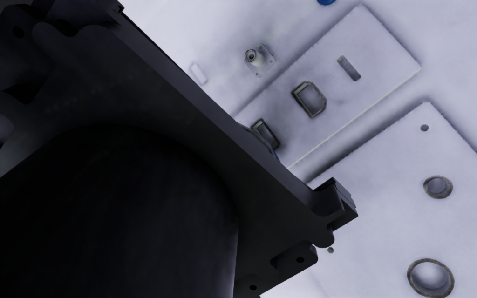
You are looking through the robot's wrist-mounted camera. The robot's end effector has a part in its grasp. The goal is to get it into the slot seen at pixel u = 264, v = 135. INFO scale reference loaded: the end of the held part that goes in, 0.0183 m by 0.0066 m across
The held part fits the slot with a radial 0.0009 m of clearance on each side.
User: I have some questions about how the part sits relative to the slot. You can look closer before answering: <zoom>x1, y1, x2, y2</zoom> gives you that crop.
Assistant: <zoom>240, 90, 350, 200</zoom>
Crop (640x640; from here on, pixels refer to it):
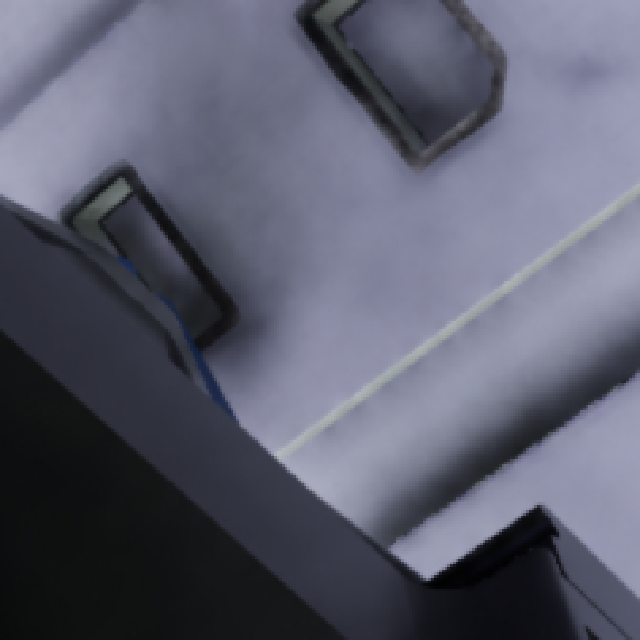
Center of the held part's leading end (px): (184, 382)
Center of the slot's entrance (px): (144, 267)
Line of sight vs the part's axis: 33.6°
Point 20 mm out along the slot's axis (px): (73, 268)
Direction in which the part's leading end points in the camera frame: [0.60, 0.22, 0.77]
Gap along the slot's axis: 5.1 mm
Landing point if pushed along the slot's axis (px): (200, 379)

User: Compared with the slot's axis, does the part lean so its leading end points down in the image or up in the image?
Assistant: Down

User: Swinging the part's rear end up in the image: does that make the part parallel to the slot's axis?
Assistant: No

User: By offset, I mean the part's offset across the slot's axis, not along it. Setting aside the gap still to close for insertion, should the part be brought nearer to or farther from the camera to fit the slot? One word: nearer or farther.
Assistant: farther

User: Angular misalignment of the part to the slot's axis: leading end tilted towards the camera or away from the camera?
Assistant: Towards

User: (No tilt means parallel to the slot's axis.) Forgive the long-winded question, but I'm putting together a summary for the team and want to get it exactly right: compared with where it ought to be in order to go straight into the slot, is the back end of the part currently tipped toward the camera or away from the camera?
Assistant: Away

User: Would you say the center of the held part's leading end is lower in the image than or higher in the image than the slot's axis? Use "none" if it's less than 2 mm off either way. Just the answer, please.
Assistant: Lower
